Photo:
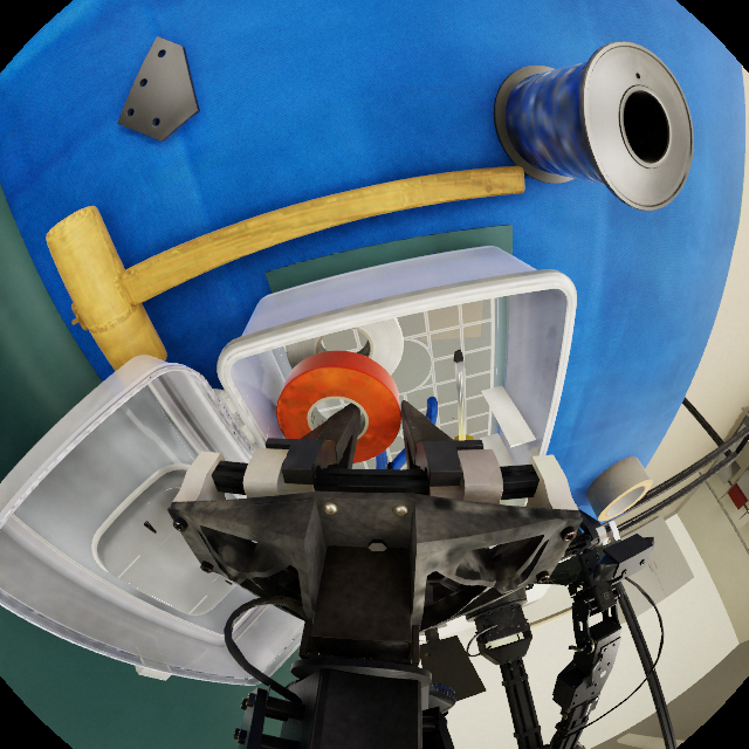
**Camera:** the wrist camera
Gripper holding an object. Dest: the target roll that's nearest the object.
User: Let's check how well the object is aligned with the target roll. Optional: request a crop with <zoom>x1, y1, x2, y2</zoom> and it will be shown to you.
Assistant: <zoom>180, 240, 460, 520</zoom>
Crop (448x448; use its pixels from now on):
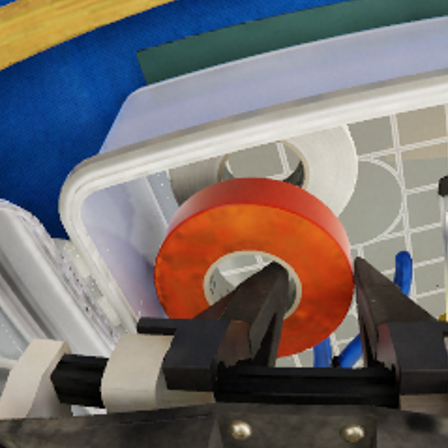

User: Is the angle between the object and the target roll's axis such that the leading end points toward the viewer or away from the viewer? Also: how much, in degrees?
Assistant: 5 degrees away

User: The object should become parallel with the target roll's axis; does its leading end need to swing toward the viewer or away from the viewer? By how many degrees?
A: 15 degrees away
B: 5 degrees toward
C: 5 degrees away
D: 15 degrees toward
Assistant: B

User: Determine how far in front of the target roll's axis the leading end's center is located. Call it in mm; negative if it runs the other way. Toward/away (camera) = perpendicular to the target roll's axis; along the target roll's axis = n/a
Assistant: -26.8
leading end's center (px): [256, 260]
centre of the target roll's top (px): [263, 177]
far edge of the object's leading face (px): [260, 328]
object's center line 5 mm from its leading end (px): [255, 268]
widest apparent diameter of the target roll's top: 190 px
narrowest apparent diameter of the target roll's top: 158 px
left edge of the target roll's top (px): [168, 182]
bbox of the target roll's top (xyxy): [168, 90, 358, 249]
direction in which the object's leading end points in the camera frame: [0.00, -0.52, 0.85]
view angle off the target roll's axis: 33 degrees
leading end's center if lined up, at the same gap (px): [265, 203]
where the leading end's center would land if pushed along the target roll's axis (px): [255, 232]
